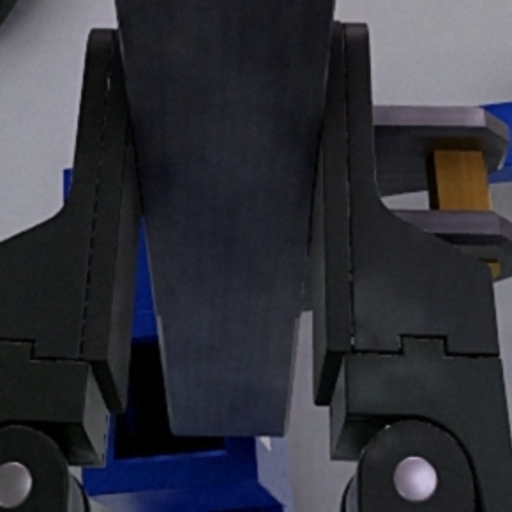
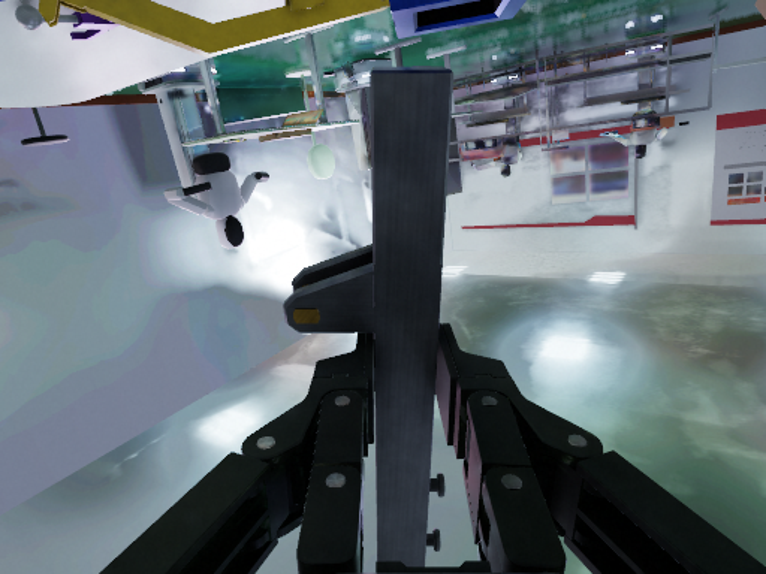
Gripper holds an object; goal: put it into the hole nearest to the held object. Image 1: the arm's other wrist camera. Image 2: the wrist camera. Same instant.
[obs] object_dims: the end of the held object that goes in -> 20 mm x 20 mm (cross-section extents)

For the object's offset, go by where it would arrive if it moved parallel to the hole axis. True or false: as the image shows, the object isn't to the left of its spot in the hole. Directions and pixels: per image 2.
False

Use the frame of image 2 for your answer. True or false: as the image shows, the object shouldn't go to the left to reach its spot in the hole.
True

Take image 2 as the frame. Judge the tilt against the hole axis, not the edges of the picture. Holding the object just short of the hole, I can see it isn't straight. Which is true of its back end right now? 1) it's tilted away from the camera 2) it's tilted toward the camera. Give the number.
1

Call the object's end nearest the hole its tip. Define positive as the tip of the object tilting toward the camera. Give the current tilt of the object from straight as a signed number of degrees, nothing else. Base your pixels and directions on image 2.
9

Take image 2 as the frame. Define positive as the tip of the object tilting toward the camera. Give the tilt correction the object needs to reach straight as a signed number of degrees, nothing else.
-9

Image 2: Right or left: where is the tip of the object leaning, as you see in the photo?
right

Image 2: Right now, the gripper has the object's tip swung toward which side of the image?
Right

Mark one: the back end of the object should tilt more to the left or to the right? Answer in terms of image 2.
right
